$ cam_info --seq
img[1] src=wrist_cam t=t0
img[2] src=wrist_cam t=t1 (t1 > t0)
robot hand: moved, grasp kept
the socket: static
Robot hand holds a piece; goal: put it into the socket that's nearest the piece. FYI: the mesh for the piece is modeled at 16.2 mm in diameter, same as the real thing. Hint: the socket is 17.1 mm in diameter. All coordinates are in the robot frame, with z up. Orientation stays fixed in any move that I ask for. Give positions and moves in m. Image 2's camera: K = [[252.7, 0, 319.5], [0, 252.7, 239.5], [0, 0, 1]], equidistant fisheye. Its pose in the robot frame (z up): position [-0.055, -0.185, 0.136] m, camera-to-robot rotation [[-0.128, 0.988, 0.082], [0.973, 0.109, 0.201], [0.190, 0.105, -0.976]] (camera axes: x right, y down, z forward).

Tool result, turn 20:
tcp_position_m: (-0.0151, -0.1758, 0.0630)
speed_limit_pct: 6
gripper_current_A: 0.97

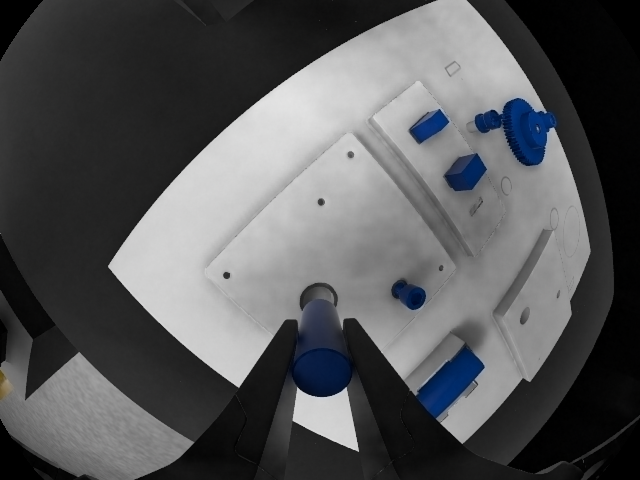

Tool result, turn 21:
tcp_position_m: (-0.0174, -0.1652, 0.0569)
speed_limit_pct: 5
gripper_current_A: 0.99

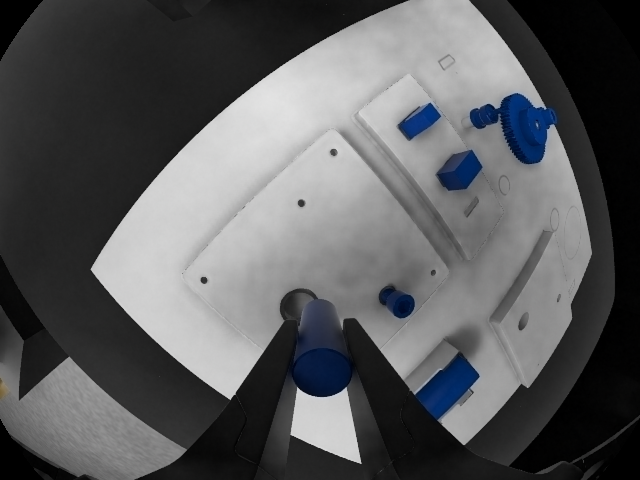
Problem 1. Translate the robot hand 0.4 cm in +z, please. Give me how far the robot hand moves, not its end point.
(0.0000, 0.0000, 0.0040)

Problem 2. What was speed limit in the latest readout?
5%

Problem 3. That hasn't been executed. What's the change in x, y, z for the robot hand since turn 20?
(-0.0023, 0.0106, -0.0061)

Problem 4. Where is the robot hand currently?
(-0.0174, -0.1652, 0.0569)
